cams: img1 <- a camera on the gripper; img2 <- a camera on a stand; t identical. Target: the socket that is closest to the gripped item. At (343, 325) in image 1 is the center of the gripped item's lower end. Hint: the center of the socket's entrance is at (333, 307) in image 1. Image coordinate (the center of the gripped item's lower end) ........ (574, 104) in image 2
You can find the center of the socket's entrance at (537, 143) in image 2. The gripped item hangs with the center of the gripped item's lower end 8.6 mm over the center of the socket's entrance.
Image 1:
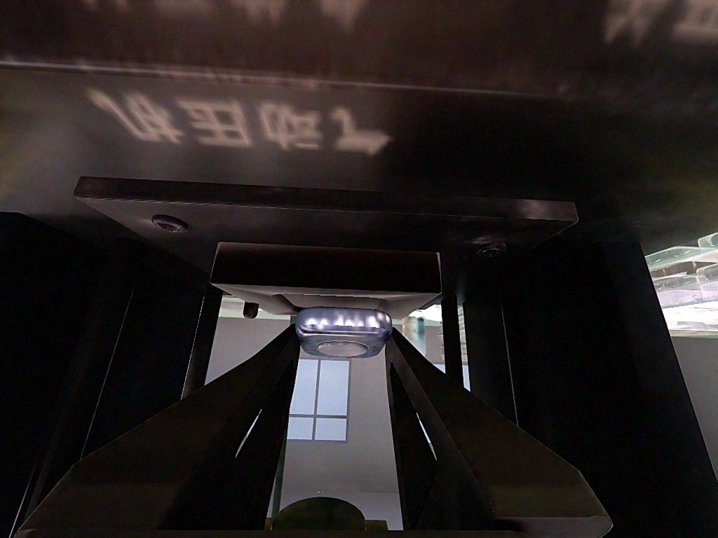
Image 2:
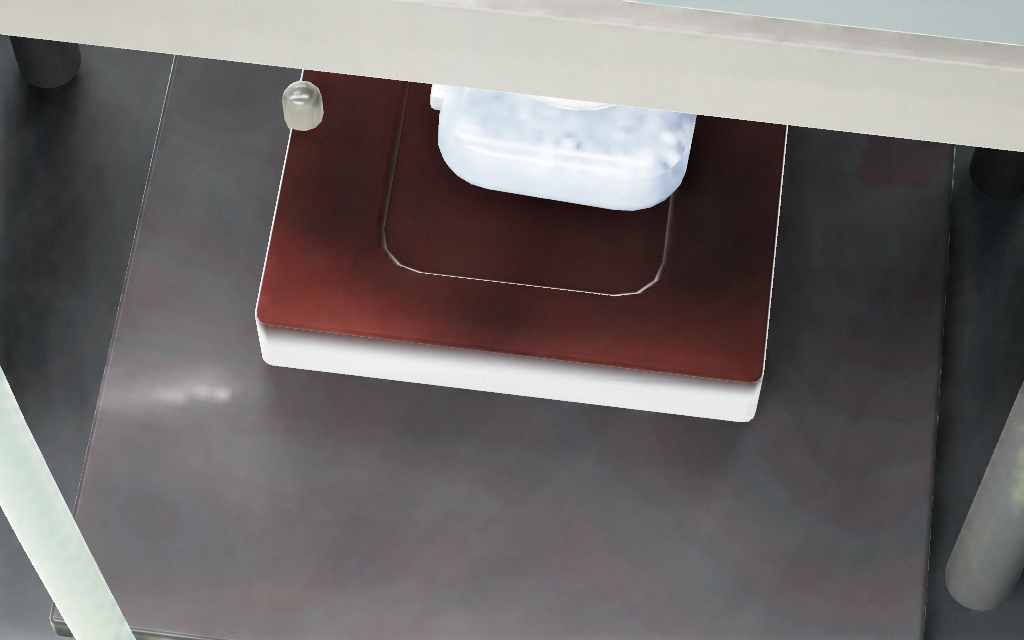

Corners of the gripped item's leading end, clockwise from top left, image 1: (295, 303), (395, 308), (377, 341), (305, 337)
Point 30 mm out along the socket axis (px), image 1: (328, 374)
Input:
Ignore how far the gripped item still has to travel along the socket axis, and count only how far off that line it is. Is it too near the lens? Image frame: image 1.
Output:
Yes
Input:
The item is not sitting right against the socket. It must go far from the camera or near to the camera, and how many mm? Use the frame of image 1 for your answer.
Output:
Far from the camera, by 3.1 mm.
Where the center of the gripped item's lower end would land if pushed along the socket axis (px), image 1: (344, 306)
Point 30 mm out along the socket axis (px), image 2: (540, 42)
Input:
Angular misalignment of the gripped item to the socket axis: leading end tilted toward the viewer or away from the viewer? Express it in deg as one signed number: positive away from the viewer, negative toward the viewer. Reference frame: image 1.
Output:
14
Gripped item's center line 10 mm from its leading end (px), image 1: (342, 347)
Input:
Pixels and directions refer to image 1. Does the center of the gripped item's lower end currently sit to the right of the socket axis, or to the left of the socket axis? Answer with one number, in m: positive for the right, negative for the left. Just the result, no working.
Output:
0.0054
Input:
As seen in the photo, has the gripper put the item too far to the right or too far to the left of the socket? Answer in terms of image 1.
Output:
It has put it too far to the right.
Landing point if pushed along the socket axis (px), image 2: (573, 132)
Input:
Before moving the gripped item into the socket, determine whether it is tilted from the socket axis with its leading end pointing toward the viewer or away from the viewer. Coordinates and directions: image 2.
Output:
Toward
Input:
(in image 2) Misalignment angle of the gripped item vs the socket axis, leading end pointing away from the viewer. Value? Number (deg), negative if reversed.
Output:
-14
